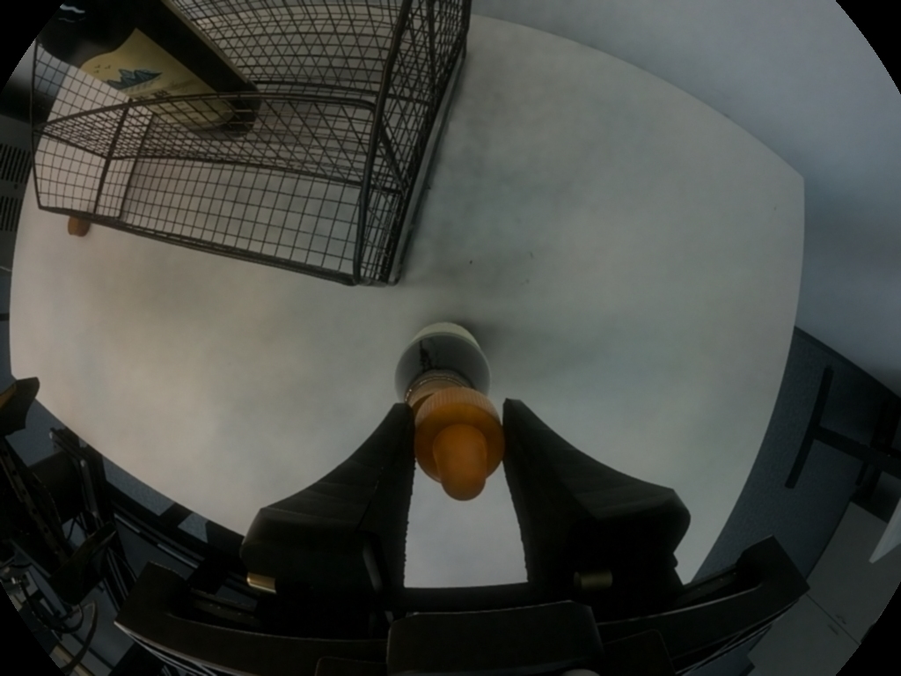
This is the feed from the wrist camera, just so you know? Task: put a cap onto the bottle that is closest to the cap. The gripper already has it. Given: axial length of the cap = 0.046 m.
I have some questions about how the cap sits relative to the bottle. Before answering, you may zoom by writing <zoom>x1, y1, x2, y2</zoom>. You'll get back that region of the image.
<zoom>370, 350, 540, 520</zoom>
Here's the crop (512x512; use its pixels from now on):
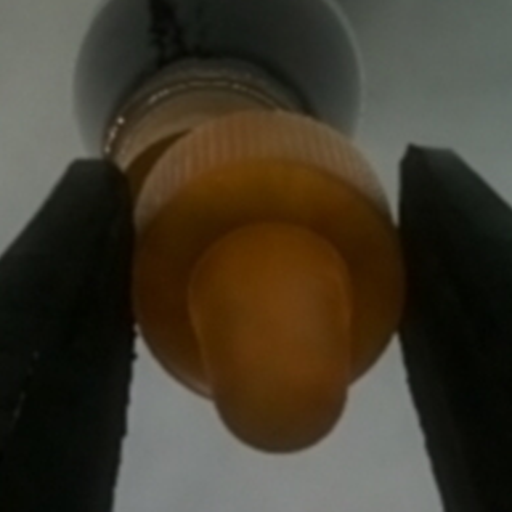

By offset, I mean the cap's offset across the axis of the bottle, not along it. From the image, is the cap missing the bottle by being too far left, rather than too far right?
No

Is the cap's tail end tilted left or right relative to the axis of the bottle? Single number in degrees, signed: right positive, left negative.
1
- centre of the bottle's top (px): (207, 223)
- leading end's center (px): (262, 232)
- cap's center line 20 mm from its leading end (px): (269, 296)
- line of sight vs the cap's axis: 20°
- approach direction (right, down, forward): [0.00, -0.12, 0.99]
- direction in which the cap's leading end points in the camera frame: [-0.02, -0.10, 1.00]
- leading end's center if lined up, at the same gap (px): (206, 234)
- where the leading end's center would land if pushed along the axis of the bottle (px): (261, 221)
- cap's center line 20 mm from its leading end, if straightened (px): (266, 300)
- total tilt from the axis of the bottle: 2°
